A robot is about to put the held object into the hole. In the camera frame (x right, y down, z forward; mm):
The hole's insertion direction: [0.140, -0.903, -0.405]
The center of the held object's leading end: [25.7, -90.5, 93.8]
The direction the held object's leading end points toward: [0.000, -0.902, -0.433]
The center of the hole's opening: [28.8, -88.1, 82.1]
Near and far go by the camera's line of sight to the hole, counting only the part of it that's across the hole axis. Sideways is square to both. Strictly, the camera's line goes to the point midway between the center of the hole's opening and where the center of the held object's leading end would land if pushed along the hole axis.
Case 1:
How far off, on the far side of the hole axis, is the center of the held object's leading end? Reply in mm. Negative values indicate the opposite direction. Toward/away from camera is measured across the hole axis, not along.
+11.0

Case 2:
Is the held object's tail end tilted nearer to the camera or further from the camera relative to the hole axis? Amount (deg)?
Further, 2.9 degrees

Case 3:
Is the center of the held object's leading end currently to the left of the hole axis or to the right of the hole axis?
Left

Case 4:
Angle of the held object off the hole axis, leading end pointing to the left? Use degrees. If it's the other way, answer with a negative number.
+7.7
